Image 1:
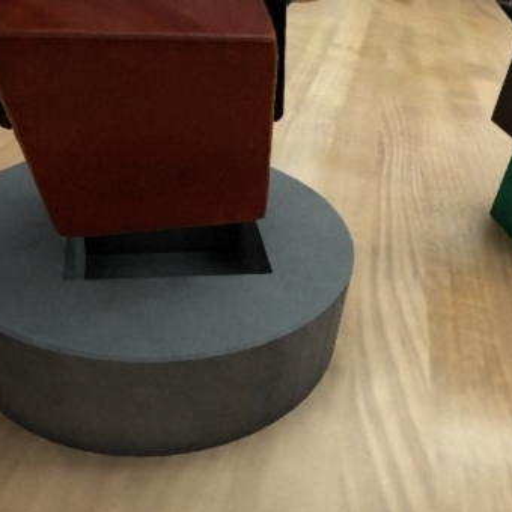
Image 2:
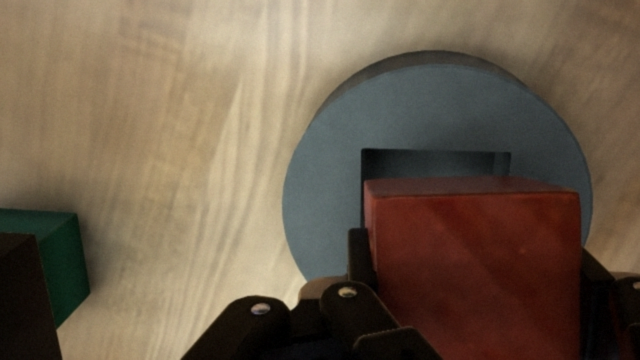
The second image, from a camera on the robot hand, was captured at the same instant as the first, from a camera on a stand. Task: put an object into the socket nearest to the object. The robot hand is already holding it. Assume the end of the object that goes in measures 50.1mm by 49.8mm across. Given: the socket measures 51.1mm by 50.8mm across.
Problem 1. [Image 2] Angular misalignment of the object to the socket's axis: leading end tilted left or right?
left

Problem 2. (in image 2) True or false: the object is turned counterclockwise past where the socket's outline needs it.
True

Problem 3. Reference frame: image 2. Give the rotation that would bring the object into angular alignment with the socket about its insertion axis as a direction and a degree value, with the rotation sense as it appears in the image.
clockwise 3 deg

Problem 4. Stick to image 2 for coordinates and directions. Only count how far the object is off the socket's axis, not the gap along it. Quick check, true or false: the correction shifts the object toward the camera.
True

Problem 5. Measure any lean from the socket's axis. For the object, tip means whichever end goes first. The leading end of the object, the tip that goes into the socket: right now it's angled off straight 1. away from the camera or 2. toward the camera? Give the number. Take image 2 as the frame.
1

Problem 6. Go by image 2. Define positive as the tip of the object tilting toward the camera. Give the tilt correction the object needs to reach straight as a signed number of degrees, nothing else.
14

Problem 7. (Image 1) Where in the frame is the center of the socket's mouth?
[168, 223]

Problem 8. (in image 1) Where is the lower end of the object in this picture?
[157, 163]

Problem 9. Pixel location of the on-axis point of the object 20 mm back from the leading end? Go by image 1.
[148, 99]

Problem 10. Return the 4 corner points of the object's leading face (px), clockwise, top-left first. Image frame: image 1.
[54, 107], [232, 103], [266, 221], [57, 242]

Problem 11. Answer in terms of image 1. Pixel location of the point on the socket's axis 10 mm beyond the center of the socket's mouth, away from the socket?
[167, 192]

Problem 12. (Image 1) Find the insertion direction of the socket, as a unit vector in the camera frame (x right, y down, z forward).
[-0.19, 0.77, 0.61]

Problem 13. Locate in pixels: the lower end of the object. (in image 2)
[439, 250]

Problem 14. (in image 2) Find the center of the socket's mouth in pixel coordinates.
[431, 217]

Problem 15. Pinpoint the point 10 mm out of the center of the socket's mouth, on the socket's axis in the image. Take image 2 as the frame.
[433, 230]

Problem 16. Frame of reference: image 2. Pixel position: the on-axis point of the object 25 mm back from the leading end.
[454, 270]

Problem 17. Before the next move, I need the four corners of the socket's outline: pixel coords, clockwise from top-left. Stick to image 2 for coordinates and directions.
[361, 148], [512, 151], [497, 283], [359, 276]

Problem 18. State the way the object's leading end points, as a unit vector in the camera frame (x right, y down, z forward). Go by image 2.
[0.05, -0.09, 0.99]

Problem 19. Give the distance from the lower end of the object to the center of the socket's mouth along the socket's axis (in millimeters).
16.4

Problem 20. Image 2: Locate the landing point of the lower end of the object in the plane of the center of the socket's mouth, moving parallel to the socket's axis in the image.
[436, 229]

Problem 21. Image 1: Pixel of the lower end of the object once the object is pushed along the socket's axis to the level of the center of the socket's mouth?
[159, 215]
